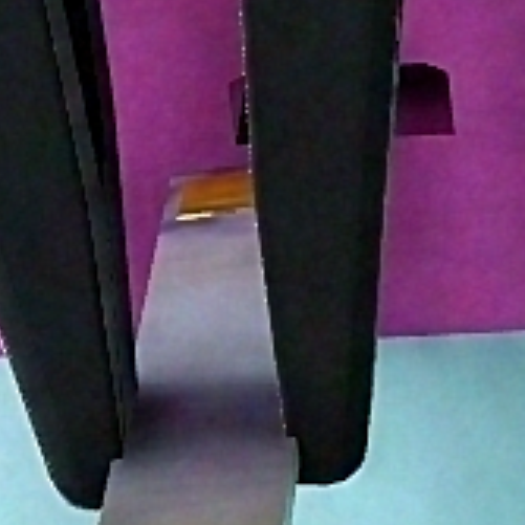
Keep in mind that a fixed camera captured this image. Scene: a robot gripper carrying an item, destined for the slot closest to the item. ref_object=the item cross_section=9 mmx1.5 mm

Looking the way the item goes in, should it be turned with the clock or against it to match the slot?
With it

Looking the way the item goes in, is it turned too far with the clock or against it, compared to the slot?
Against it

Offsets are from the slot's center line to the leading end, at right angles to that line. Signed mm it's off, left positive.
4.1 mm

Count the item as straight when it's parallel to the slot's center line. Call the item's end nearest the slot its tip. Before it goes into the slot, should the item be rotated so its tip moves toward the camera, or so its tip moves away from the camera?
It should be rotated so its tip moves toward the camera.

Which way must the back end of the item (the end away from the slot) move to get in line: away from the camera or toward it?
Away from the camera

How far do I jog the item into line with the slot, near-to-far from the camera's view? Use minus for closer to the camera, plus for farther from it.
-3.5 mm

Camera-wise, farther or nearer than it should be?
Farther

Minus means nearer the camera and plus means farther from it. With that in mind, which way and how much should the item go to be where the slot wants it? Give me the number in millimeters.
-3.5 mm

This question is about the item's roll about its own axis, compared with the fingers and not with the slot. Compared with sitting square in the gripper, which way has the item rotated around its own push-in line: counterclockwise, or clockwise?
It has rotated counterclockwise, by 2.0 degrees.

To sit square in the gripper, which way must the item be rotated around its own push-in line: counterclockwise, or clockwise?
It must be rotated clockwise, by 2.0 degrees.

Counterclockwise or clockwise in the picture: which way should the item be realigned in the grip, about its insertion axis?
clockwise
